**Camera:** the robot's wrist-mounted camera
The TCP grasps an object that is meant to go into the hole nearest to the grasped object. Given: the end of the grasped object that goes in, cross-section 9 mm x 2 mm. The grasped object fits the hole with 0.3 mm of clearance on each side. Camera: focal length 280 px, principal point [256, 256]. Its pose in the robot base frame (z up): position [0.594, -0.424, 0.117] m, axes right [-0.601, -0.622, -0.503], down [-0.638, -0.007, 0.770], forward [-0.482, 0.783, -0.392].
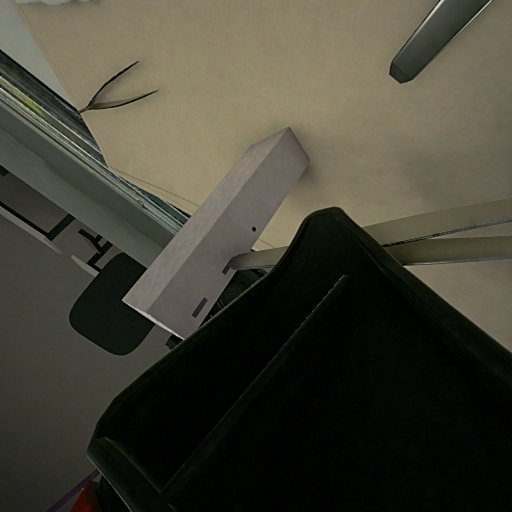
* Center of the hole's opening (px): [228, 265]
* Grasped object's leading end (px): [230, 262]
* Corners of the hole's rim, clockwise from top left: [232, 255], [236, 259], [225, 275], [221, 271]
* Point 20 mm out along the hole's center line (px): [255, 267]
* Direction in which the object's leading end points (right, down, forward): [-0.72, 0.09, 0.69]
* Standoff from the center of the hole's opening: 5.7 mm
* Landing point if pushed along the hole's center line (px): [223, 262]

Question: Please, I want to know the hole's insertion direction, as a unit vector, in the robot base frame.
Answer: [0.00, 1.00, 0.00]

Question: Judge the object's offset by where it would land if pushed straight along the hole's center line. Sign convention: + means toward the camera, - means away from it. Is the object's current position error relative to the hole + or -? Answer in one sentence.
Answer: The error is +.

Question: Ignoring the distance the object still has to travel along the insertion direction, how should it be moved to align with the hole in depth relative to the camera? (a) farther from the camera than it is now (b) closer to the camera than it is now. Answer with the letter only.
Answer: a

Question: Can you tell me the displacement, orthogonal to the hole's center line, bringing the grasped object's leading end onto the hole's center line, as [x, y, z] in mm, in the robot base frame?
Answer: [-3.2, 0.0, -0.7]

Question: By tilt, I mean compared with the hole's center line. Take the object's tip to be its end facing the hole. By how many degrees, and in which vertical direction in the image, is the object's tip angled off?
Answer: 6° down

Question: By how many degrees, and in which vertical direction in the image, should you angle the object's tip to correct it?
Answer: 6° up

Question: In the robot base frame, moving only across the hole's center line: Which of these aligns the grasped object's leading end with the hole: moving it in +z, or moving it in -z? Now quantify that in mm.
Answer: -z, 0.7 mm

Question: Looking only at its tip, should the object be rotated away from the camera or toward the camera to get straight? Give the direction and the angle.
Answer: Away from the camera, 8°
